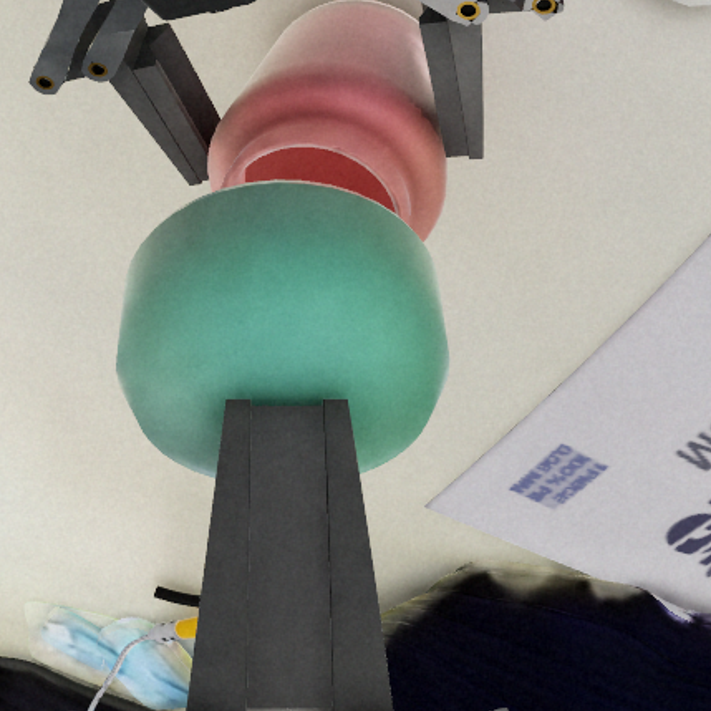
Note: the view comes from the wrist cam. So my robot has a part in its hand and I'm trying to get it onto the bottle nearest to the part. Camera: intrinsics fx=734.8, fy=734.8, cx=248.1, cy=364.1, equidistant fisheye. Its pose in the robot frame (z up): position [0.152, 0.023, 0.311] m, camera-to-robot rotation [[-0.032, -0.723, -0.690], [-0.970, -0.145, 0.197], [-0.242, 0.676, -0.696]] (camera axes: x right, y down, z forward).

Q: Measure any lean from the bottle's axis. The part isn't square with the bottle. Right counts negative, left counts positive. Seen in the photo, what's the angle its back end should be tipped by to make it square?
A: 14°
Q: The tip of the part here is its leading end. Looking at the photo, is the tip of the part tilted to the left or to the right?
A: To the left.
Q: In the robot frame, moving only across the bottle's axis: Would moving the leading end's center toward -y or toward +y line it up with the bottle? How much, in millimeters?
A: +y, 1.3 mm
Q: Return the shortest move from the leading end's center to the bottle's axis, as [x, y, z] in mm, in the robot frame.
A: [-8.8, 1.3, 0.0]
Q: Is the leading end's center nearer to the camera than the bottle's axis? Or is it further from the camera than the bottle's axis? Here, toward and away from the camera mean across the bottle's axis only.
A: Nearer
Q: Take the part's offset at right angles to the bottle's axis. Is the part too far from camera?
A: No
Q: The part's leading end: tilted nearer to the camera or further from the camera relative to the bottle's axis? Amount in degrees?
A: Nearer, 4°
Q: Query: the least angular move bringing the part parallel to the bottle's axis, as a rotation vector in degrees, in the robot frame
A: [-13, 8, 0]
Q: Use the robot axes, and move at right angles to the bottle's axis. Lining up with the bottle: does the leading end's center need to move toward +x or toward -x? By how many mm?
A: -x, 8.8 mm
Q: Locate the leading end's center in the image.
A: (281, 296)
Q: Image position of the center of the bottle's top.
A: (310, 222)
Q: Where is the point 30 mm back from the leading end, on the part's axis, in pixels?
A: (283, 398)
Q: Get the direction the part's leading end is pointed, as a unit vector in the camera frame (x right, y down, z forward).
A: [0.02, -0.78, 0.63]
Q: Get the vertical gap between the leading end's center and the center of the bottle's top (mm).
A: 47.1 mm
